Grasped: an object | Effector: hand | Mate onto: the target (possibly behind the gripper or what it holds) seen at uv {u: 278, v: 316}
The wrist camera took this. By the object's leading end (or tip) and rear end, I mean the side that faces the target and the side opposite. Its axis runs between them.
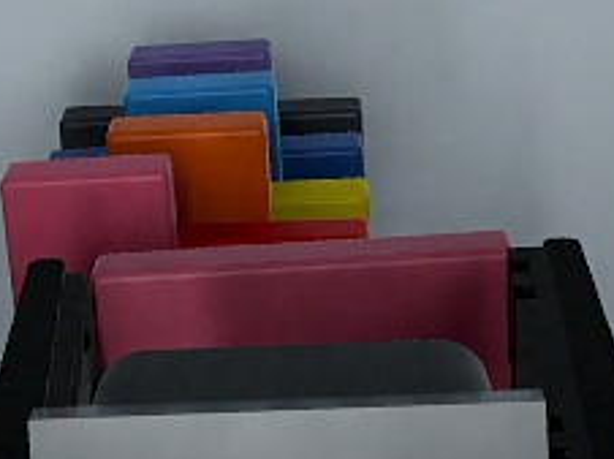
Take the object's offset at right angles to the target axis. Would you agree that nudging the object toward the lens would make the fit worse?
Yes
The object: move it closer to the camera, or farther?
Farther
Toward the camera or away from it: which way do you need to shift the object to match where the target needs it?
Away
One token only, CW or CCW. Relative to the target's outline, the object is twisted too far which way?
CCW
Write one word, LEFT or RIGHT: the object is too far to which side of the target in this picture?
RIGHT
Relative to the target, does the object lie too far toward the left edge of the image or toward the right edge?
It lies too far toward the right edge.
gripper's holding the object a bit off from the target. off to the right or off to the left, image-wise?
to the right
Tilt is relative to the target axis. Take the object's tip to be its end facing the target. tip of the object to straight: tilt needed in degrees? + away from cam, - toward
-3.7°
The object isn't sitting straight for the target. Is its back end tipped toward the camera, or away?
Toward
